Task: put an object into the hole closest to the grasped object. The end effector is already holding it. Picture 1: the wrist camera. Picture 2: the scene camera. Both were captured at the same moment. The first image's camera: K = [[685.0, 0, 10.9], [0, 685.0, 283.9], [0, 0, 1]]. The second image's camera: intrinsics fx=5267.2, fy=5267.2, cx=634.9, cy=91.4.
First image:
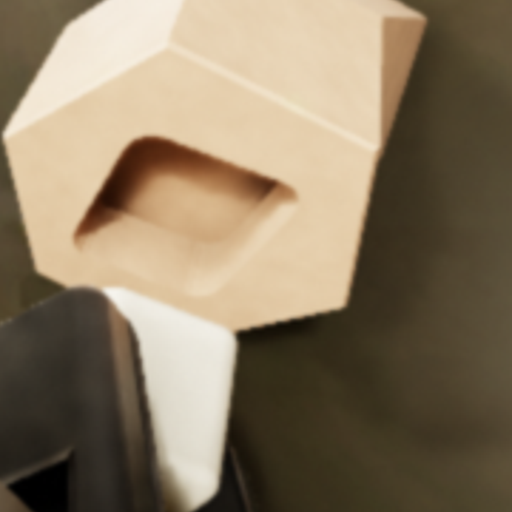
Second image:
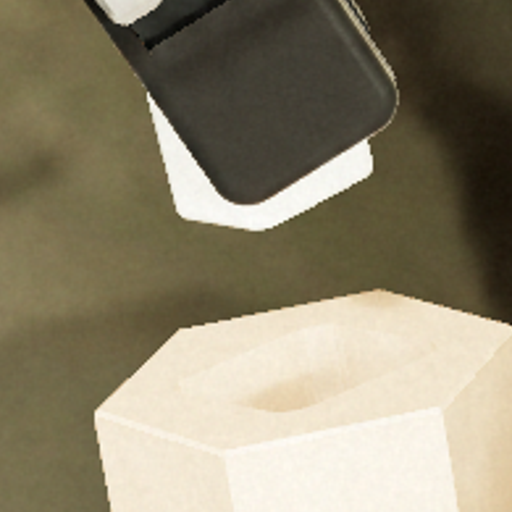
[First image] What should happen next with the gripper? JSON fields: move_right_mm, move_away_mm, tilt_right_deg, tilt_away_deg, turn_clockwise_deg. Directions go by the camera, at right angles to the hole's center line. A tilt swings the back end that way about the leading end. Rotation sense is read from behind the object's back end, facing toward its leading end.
{"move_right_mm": 0.2, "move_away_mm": 0.0, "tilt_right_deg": -1, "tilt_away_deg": 6, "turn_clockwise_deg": 0}

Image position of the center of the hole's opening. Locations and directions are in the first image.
(174, 223)

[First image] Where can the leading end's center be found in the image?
(135, 352)

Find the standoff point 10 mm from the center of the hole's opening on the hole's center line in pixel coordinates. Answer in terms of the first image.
(157, 283)

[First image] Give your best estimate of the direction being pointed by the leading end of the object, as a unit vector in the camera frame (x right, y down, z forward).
[0.32, -0.66, 0.68]

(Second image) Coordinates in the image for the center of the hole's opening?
(305, 367)

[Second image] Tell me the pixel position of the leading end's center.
(277, 195)

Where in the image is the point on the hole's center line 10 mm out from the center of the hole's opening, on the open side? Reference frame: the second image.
(290, 281)

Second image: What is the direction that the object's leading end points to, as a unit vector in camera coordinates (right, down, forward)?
[0.20, 0.91, 0.37]

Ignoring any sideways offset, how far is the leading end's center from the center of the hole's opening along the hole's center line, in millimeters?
20.0 mm

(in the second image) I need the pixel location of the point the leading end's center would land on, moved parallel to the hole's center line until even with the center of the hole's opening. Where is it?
(306, 367)

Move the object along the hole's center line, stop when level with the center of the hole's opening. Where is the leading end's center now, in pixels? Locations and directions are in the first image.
(173, 223)
